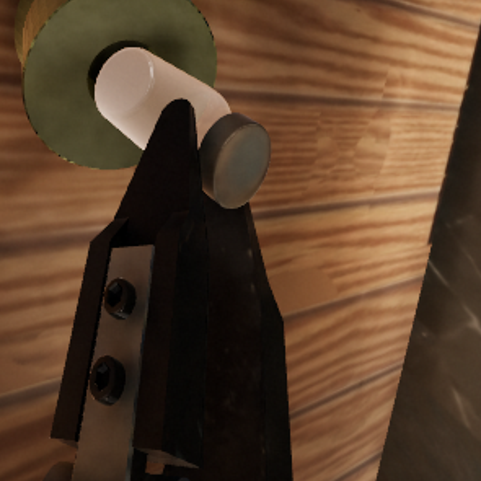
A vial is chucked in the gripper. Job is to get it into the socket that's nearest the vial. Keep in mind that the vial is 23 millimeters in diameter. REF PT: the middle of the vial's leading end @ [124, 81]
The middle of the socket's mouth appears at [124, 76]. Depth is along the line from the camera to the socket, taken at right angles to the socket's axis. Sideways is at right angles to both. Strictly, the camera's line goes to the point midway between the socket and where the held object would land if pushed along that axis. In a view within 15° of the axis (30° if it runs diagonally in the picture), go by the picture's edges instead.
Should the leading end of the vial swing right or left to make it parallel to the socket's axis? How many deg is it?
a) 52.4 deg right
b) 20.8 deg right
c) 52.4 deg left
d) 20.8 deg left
b
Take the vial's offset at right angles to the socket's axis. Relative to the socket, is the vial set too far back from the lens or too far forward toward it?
Too far forward toward the lens, 1.7 mm.
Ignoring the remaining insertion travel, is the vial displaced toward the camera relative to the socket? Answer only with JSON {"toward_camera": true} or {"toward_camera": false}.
{"toward_camera": true}
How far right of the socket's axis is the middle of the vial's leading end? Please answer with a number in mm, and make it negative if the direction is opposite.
-0.7
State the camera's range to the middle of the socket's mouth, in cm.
17.5 cm
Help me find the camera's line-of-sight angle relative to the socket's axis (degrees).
29.1 deg
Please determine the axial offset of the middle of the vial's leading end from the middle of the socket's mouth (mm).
5.7 mm
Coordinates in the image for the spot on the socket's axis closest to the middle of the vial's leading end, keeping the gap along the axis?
[128, 85]
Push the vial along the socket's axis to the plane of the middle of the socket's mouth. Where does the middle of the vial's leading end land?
[120, 73]
